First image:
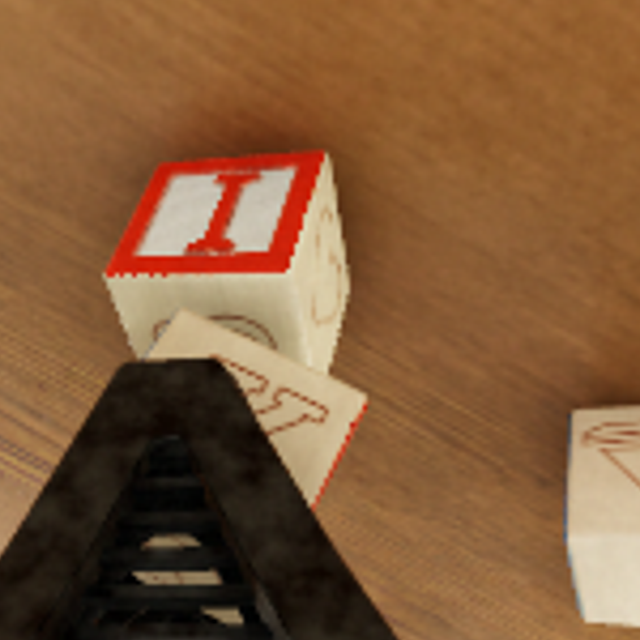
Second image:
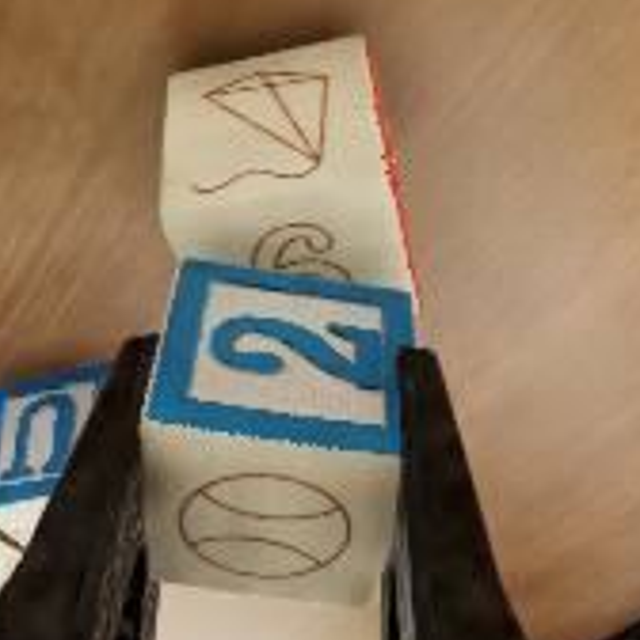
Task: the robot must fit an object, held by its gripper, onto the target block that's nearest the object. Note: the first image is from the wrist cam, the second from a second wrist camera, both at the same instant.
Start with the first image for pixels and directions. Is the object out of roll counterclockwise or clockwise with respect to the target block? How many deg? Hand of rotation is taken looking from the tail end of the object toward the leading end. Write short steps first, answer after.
Across its leading end, its midline runs from (173, 357) to (348, 443)
Matched to the target block, that would run from (177, 379) to (350, 422)
So it's rolled about 22° clockwise
Answer: clockwise, 22 degrees
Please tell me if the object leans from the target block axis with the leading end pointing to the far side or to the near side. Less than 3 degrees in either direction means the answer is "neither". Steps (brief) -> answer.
If it were straight, the object would be seen about 51° from end-on
It's seen about 59° from end-on
Its tail end leans 59 - 51 = 8° to the far side, so its leading end points to the near side
Answer: near side
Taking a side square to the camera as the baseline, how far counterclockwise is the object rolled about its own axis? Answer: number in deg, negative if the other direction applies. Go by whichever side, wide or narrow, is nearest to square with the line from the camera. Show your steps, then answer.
Across its leading end, its midline runs from (173, 357) to (348, 443)
Square to the camera, that would run from (174, 351) to (344, 449)
So it's rolled about 8° counterclockwise
Answer: +8
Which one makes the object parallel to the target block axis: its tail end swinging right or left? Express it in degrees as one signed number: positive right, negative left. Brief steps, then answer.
Leading end at (258, 399)
20 mm back along its center line: (198, 502)
If it were straight, that would be at (226, 504)
The difference has a component of 27.1 px left
At about 7.01 px/mm, that's 27.1 / 7.01 = 3.9 mm
Its tail end leans asin(3.9 / 20) = 11° that way, so its leading end points right
Answer: +11
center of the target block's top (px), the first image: (212, 346)
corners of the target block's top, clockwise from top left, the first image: (99, 275), (289, 272), (320, 412), (152, 404)
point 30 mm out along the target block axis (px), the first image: (157, 498)
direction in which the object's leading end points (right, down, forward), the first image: [0.50, -0.76, 0.42]
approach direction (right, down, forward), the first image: [0.31, -0.76, 0.56]
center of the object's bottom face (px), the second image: (280, 356)
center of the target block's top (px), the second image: (297, 274)
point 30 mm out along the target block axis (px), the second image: (311, 470)
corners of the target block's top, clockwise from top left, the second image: (153, 220), (391, 174), (424, 319), (218, 355)
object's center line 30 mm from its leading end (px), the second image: (264, 527)
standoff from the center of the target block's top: 6.8 mm
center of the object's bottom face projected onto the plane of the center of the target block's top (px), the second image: (278, 317)
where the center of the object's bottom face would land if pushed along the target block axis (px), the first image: (268, 367)
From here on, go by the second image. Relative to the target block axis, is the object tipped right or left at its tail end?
left
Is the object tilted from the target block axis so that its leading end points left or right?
right
